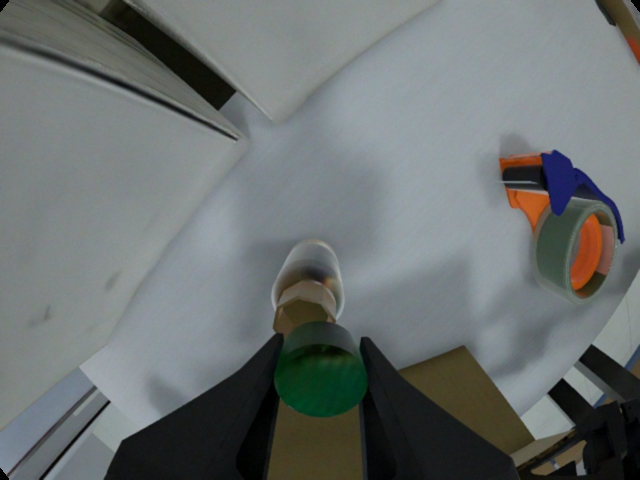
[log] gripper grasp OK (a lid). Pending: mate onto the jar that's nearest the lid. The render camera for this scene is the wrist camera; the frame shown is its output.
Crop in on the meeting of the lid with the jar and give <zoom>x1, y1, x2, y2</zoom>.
<zoom>240, 250, 400, 410</zoom>
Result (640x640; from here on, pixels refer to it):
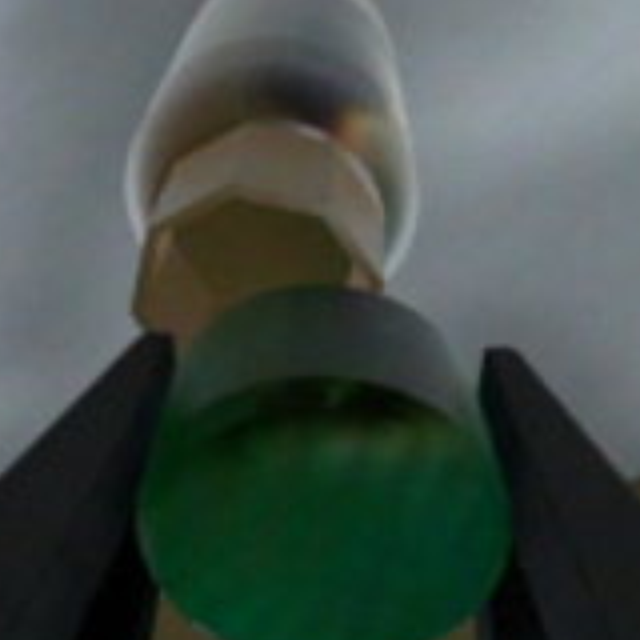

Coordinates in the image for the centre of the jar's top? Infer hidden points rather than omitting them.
(255, 302)

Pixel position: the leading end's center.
(323, 423)

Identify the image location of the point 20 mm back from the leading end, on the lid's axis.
(319, 529)

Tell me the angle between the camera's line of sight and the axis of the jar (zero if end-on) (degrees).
29 deg

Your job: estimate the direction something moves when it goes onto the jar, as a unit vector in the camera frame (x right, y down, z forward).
[0.03, -0.19, 0.98]

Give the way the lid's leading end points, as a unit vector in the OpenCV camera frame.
[0.02, -0.06, 1.00]

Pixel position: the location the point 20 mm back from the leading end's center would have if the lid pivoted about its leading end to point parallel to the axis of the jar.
(317, 552)

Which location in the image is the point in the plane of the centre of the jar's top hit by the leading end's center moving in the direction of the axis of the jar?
(325, 388)

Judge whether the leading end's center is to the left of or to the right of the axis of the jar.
Right

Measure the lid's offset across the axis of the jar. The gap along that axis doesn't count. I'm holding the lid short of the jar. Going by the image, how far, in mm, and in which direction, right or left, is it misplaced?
8.3 mm, right

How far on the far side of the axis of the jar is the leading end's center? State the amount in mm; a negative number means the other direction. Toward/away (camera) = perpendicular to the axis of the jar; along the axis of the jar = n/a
9.9

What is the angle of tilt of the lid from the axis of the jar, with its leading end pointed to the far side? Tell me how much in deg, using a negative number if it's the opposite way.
7

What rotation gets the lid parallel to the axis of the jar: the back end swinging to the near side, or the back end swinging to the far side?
Far side
